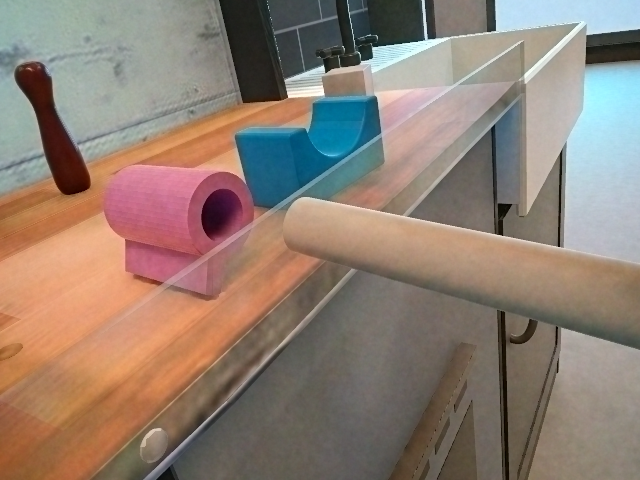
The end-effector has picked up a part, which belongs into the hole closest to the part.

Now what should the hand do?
Swing the part's back end 4° up in the image, pivoting on its leading end. Shift the part 1 mm down in the image and 2 mm towards the camera. Then guide it straight in.

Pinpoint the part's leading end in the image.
(300,224)

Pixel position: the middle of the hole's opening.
(222,215)

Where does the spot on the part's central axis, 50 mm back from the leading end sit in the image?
(483,268)

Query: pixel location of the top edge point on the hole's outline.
(226,188)

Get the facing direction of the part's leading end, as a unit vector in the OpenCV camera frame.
[-0.79, -0.20, 0.58]

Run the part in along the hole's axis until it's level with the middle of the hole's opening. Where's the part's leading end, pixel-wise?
(229,214)

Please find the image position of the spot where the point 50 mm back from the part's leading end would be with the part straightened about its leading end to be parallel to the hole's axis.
(484,251)

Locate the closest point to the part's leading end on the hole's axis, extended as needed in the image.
(294,226)
